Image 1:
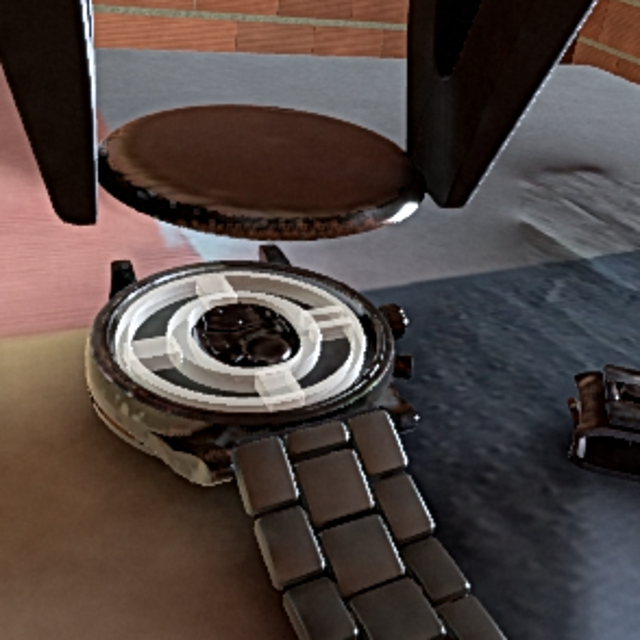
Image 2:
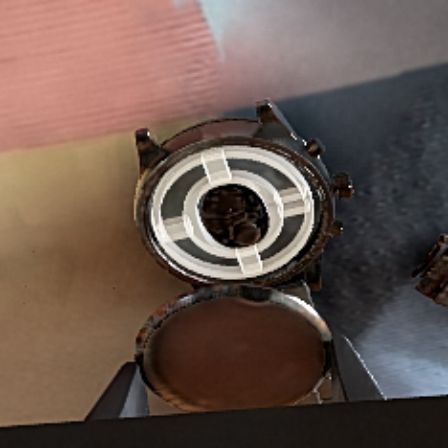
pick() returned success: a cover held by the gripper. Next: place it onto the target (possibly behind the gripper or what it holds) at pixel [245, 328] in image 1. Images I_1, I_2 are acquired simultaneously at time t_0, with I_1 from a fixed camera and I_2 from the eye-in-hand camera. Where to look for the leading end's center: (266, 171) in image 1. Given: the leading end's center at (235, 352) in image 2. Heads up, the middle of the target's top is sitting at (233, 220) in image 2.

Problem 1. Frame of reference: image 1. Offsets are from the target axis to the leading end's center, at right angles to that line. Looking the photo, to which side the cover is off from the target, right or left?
Right
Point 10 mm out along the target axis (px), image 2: (234, 249)
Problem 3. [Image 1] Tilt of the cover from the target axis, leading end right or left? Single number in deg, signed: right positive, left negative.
1
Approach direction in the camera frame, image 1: [-0.17, 0.90, 0.41]
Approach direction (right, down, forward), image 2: [-0.08, -0.59, 0.80]
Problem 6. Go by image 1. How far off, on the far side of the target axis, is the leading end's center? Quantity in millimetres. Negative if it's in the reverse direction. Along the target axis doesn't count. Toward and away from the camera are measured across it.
-10
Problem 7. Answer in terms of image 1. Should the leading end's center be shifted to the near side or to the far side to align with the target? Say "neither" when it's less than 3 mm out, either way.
Far side
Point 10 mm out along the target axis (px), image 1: (250, 269)
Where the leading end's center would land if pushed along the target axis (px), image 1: (250, 369)
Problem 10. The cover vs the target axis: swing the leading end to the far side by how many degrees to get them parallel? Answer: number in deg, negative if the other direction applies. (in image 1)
-1
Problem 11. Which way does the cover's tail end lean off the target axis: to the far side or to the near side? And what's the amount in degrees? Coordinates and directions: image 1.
Near side, 1°
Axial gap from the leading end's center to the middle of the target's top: 30 mm
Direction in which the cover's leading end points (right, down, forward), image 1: [-0.16, 0.89, 0.43]
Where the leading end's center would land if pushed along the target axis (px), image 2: (233, 255)
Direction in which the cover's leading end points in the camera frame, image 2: [-0.07, -0.61, 0.79]
